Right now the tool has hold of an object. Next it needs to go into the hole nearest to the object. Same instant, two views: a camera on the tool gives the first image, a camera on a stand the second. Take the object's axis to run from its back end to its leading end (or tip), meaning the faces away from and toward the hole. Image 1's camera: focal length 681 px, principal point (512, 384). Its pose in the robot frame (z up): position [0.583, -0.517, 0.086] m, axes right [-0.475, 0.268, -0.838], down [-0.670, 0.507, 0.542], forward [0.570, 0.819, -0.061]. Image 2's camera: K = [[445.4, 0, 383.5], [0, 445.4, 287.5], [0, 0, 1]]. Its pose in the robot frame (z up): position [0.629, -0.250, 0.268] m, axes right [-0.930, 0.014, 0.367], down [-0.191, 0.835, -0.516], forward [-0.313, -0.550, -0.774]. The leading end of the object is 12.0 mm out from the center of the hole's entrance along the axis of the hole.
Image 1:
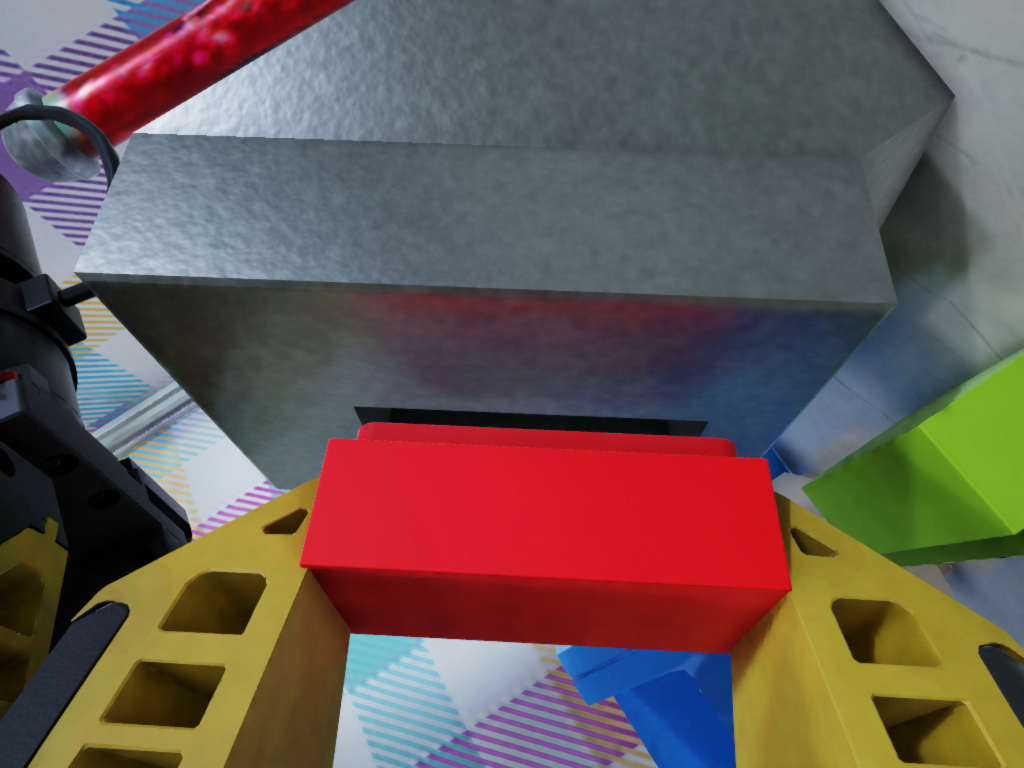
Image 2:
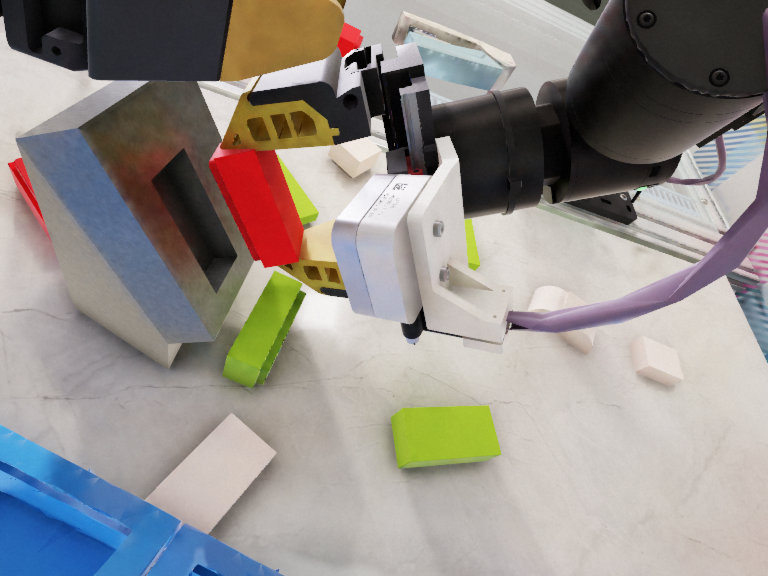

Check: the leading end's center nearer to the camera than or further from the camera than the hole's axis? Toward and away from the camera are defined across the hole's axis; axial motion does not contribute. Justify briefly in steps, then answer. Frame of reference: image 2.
Image 2: leading end at (238, 204), hole at (200, 223)
Image 1: leading end at (543, 470), hole at (528, 447)
Let g be the gap along the axis, d the offset away from image 2's camera, and s the offset downward in image 2
s ≈ -7.3 mm
In image 2 it looks 19.9 mm out along the axis: 0.84 g + 0.54 d + 0.01 s = 19.9
In image 1 it looks 3.7 mm out along the axis: 0.92 g - 0.33 d + 0.19 s = 3.7
Solving: g = 12.1 mm, d = 18.2 mm
Answer: further
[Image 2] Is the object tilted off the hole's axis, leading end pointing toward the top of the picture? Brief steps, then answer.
Leading end at (238, 204)
20 mm back along its center line: (275, 197)
If it were straight, that would be at (274, 200)
The difference has a component of 2.8 px toward the top of the picture
At about 1.99 px/mm, that's 2.8 / 1.99 = 1.4 mm
Its back end leans asin(1.4 / 20) = 4° that way, so its leading end points toward the bottom of the picture
Answer: no
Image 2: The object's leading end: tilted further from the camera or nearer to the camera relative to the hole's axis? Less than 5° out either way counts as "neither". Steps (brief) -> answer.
If it were straight, the object would be seen about 62° from end-on
It's seen about 69° from end-on
Its back end leans 69 - 62 = 7° further from the camera, so its leading end points nearer to the camera
Answer: nearer
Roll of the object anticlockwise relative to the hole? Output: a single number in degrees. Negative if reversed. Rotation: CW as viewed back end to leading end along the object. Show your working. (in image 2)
Across its leading end, its midline runs from (214, 151) to (259, 249)
Matched to the hole, that would run from (214, 151) to (259, 249)
So it's rolled about 0°
Answer: 0
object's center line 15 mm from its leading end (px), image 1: (540, 556)
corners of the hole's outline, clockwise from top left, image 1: (353, 406), (709, 421), (671, 481), (382, 468)
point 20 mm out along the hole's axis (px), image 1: (524, 546)
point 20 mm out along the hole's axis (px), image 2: (237, 219)
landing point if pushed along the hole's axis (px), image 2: (217, 207)
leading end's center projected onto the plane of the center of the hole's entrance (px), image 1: (544, 406)
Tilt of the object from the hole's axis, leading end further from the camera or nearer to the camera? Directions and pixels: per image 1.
further
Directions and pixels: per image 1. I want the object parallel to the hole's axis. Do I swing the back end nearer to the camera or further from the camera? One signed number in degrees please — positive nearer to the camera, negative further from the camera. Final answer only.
-8
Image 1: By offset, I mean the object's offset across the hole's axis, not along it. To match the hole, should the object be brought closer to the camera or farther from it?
Farther
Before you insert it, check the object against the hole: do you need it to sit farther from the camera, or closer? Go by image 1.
Farther
